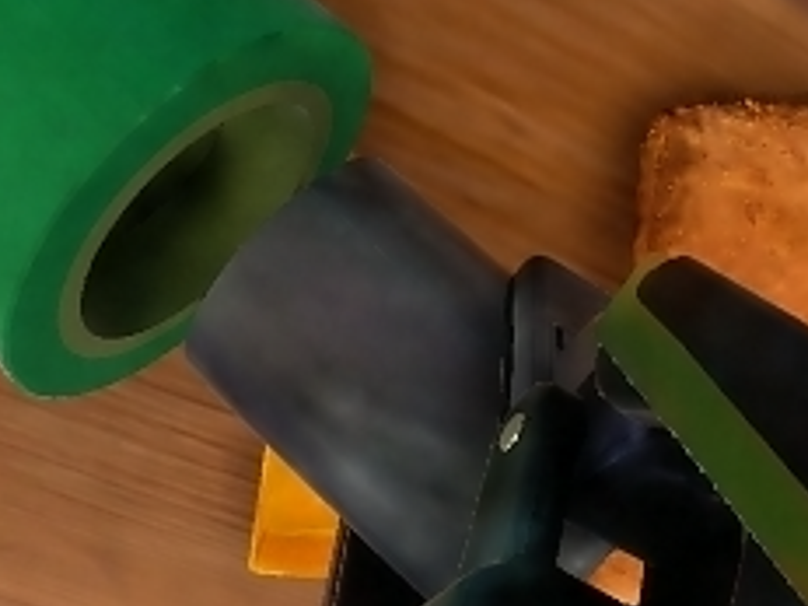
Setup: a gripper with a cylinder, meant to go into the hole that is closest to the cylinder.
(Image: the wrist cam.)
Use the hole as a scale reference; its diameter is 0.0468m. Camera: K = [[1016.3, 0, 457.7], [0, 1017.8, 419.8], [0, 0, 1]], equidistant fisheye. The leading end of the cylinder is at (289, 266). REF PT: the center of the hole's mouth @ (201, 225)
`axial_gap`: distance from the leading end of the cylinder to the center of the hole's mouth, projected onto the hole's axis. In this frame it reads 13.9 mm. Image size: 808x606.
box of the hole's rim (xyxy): [80, 103, 313, 338]
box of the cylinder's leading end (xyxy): [183, 156, 387, 371]
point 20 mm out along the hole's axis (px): (290, 313)
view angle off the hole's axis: 67°
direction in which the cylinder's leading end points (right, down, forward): [-0.73, -0.68, 0.08]
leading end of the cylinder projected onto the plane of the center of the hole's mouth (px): (228, 207)
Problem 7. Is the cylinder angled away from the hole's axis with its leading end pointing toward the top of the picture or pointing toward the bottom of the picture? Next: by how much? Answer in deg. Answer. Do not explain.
down, 1°
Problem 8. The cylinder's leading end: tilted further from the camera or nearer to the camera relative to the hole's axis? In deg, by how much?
0°
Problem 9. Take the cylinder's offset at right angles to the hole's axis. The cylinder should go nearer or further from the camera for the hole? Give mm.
Nearer, 2.6 mm.
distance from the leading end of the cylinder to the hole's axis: 5.5 mm
